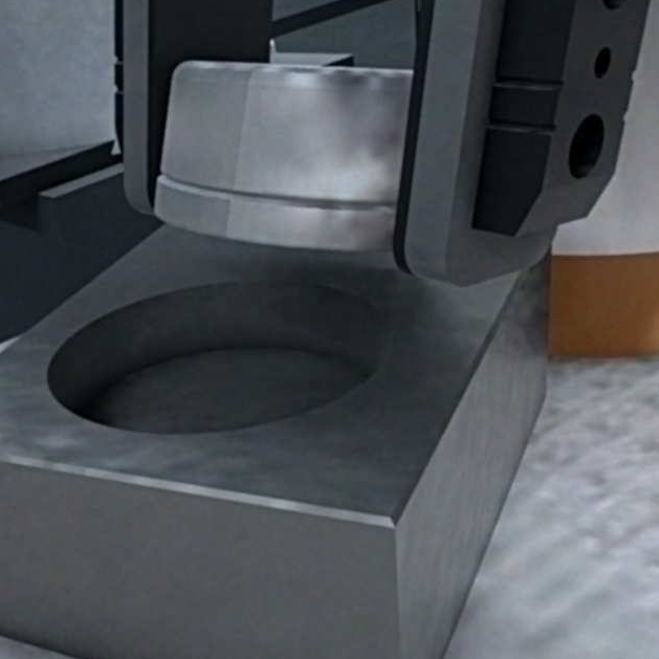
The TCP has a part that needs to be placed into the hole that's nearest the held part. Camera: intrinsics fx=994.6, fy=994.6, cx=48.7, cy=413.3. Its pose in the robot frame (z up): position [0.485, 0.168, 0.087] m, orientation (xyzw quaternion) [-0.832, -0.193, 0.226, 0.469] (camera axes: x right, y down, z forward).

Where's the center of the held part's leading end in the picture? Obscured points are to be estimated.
(310, 222)
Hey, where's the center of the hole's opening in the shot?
(213, 347)
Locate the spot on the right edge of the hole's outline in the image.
(390, 326)
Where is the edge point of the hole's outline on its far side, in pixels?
(213, 283)
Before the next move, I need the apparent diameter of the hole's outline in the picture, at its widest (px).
348
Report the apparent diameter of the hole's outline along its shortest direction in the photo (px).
147
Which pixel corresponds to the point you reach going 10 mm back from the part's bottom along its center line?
(320, 143)
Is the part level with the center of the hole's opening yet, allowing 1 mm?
No
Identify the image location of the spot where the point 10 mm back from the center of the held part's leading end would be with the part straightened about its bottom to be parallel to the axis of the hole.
(304, 146)
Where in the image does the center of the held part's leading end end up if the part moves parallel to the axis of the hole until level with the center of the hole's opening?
(317, 314)
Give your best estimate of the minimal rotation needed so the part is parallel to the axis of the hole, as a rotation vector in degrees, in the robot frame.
[14, -7, 0]
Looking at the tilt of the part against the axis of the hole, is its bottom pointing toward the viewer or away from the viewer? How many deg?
10° toward
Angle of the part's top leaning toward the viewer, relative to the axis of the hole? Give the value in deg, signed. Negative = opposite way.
-10
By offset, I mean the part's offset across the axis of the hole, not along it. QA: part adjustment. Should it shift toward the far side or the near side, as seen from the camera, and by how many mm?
Near side, 6.6 mm
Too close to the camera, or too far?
Too far.
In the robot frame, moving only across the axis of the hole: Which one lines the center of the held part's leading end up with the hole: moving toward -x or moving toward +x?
-x
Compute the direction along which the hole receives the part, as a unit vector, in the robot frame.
[0.00, 0.00, -1.00]
